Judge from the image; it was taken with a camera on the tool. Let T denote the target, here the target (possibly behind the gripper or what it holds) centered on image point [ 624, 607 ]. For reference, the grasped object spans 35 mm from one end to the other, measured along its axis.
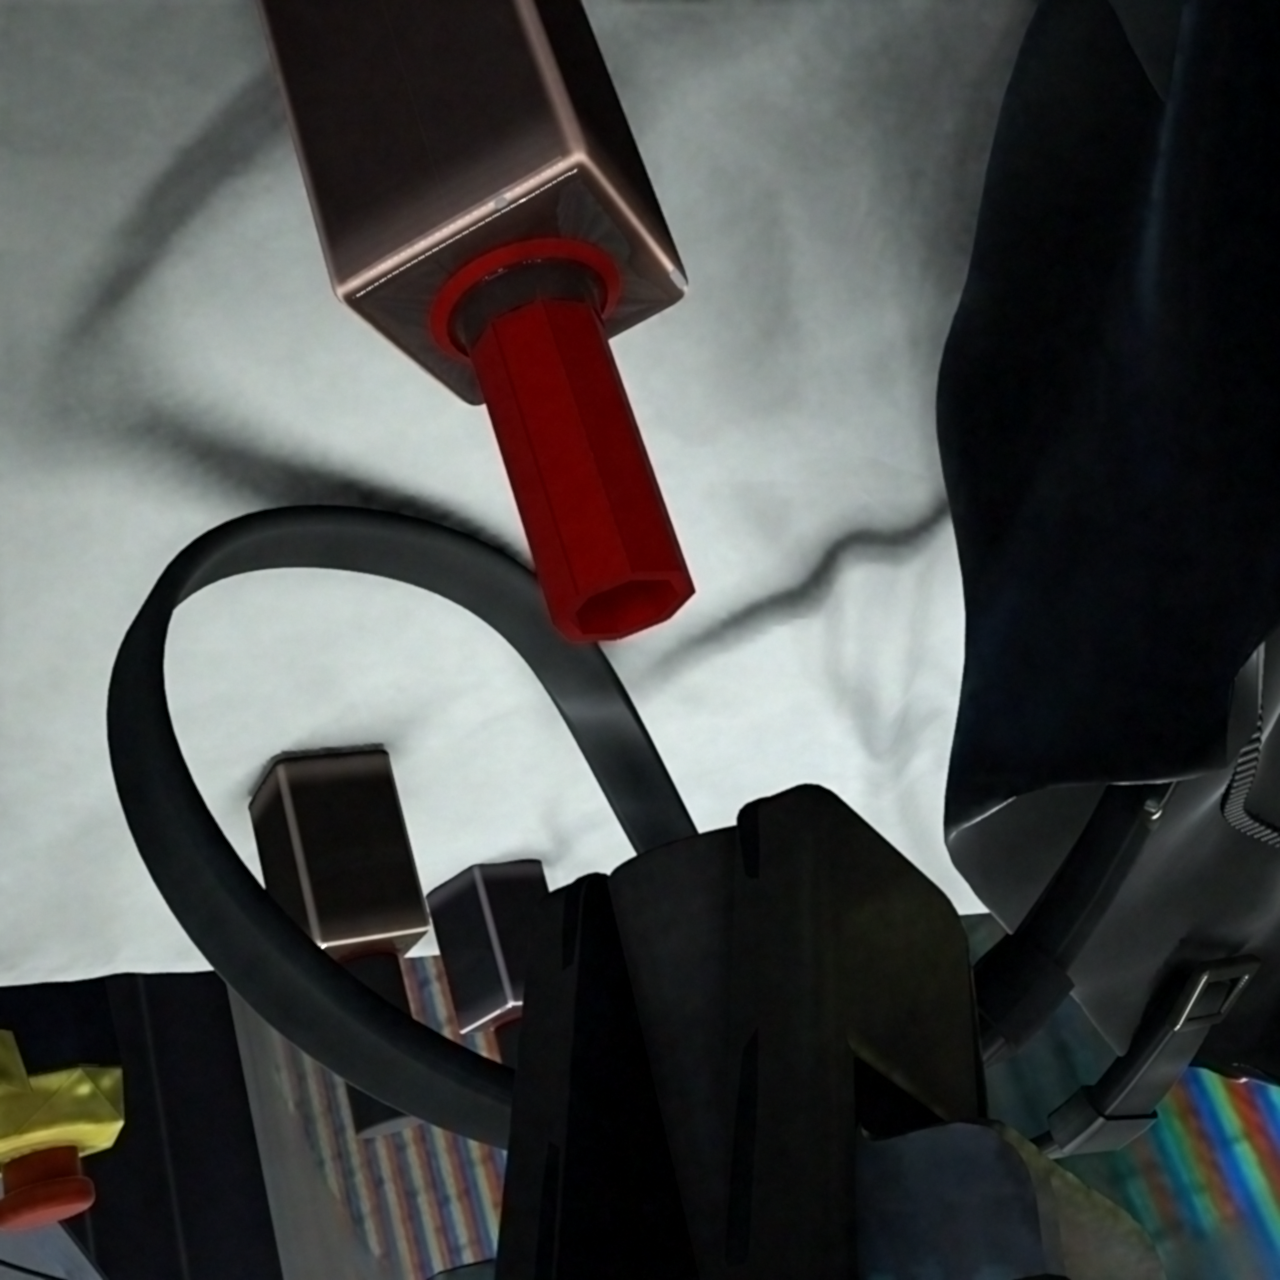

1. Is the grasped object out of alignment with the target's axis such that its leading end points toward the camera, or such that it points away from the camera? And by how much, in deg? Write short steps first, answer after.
Leading end at (710, 852)
10 mm back along its center line: (742, 977)
If it were straight, that would be at (750, 973)
The difference has a component of 1.4 px away from the camera
At about 2.33 px/mm, that's 1.4 / 2.33 = 0.6 mm
Its rear end leans asin(0.6 / 10) = 3° that way, so its leading end points toward the camera
So: 3° toward

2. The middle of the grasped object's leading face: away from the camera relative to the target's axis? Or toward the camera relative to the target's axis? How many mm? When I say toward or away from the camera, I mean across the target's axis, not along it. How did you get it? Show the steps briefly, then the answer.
Leading end at (710, 852), target at (624, 607)
Gap along the axis ≈ 22.7 mm
Pushed straight on, it lands at (628, 603)
Its miss has a component of 2.9 px toward the camera
Scale that way ≈ 4.85 px/mm
Offset = 2.9 / 4.85 = 0.6 mm
So: 0.6 mm toward

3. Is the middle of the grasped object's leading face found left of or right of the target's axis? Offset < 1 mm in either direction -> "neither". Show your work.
Leading end at (710, 852), target at (624, 607)
Gap along the axis ≈ 22.7 mm
Pushed straight on, it lands at (628, 603)
Its miss has a component of 4.7 px right
Scale that way ≈ 11.77 px/mm
Offset = 4.7 / 11.77 = 0.4 mm
So: neither

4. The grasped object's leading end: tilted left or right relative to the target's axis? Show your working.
Leading end at (710, 852)
10 mm back along its center line: (742, 977)
If it were straight, that would be at (750, 973)
The difference has a component of 8.5 px left
At about 13.05 px/mm, that's 8.5 / 13.05 = 0.7 mm
Its rear end leans asin(0.7 / 10) = 4° that way, so its leading end points right
So: Right

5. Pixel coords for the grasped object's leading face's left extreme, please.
(607, 879)

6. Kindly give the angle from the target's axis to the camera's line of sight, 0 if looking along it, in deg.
66

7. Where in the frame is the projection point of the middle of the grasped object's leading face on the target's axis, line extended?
(706, 855)
